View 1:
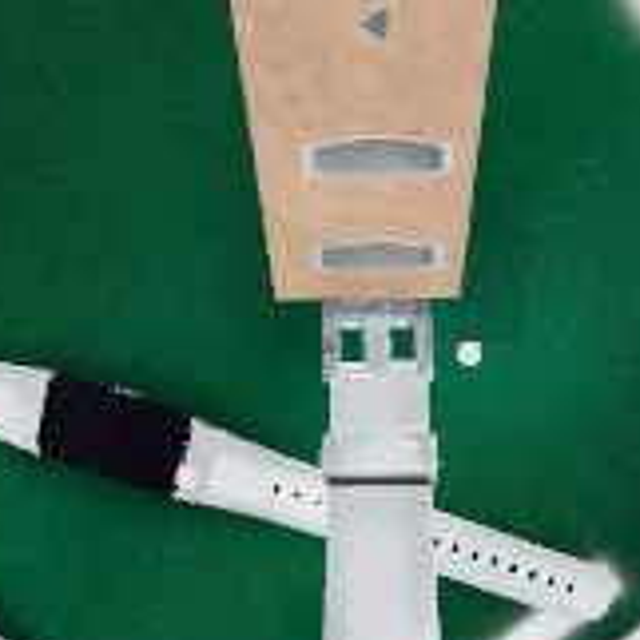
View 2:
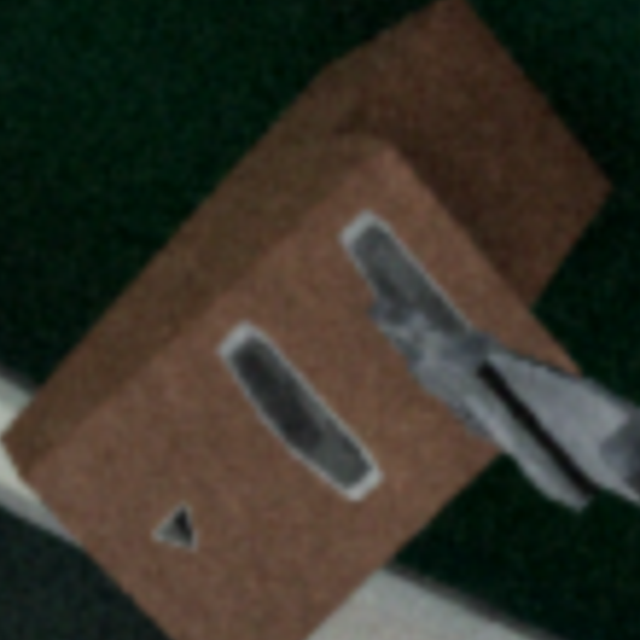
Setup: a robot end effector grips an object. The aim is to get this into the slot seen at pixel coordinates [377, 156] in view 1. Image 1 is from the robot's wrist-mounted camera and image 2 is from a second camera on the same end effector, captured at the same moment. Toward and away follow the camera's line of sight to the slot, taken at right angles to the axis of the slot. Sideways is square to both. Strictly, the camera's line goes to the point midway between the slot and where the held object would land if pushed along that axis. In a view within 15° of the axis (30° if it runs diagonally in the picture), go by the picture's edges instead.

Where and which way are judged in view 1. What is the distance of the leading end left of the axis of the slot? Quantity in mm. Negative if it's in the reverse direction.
1.1
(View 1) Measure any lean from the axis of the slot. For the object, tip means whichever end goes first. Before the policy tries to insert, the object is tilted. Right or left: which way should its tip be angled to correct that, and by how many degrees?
Left, 2 degrees
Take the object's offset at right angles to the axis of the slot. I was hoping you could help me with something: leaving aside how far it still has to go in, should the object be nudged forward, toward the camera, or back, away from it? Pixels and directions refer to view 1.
forward
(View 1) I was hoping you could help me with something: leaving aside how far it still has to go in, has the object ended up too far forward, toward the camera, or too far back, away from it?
back
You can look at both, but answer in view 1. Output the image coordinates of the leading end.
[376, 300]
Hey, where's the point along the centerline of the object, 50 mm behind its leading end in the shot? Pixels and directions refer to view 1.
[374, 530]
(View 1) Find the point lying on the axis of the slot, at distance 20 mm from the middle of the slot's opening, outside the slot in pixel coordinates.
[380, 241]
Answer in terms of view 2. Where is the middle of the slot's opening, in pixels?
[297, 416]
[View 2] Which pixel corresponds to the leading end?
[422, 367]
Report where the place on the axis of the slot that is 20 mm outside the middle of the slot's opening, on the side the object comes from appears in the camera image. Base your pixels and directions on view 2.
[337, 443]
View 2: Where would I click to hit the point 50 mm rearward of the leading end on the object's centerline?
[581, 449]
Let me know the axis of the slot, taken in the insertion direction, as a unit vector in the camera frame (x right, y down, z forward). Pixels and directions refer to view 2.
[-0.45, -0.04, 0.89]
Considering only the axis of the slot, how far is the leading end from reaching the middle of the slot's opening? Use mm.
18.9 mm
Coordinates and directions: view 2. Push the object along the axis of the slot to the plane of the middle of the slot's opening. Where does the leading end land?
[379, 347]
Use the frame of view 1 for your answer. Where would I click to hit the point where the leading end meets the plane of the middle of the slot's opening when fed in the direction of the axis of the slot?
[374, 224]
